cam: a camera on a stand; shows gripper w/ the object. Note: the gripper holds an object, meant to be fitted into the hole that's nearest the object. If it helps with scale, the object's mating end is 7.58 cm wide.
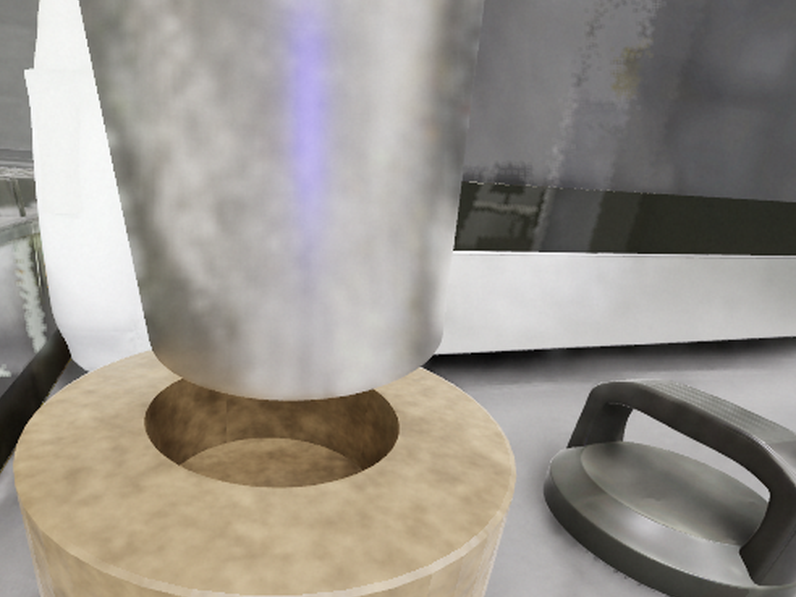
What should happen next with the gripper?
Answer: Swing the object's tail end 5 degrees to the right and 6 degrees further from the camera, pivoting on its leading end. Move the object 5 mm to the left and 9 mm further from the camera. Then guide it straight in.

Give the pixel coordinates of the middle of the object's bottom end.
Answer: [296, 327]

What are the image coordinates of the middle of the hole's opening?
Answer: [274, 409]

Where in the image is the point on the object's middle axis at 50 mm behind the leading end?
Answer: [289, 114]

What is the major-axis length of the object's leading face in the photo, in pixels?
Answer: 287 px

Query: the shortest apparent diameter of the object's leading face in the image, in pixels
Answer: 123 px

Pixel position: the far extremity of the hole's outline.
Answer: [278, 362]

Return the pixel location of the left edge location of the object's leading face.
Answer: [156, 330]

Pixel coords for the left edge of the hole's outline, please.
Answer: [148, 404]

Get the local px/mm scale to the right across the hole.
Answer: 3.2

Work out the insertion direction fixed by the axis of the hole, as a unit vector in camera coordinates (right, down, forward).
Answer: [-0.06, 0.92, 0.39]

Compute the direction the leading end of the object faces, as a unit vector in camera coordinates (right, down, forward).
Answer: [0.02, 0.87, 0.49]

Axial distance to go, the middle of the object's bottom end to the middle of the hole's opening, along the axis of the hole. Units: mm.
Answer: 30 mm

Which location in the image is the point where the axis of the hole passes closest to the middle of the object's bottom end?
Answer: [278, 316]

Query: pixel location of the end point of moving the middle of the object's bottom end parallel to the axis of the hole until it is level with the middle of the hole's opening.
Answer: [291, 424]

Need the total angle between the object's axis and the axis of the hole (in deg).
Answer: 8 degrees
